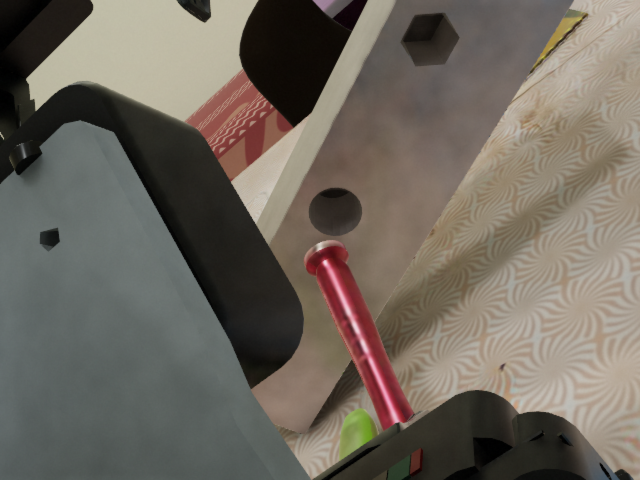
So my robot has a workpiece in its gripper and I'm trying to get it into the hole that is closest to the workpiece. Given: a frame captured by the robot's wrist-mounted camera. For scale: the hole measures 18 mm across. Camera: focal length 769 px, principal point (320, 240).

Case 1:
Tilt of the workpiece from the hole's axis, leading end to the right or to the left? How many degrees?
16.2° left
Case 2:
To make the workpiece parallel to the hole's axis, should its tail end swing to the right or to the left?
left
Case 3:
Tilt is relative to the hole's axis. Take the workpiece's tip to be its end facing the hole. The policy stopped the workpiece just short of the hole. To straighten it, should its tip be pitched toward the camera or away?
Its tip should be pitched away from the camera.
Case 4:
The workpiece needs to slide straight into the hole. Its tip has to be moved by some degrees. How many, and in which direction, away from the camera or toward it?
20.1 degrees, away from the camera.
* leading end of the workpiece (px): (323, 253)
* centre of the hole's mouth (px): (335, 212)
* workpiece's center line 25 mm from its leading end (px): (351, 316)
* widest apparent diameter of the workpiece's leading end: 44 px
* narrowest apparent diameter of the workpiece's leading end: 28 px
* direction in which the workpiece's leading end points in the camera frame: [-0.31, -0.70, 0.65]
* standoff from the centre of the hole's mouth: 30 mm
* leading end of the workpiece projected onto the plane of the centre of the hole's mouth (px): (322, 210)
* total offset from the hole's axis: 4 mm
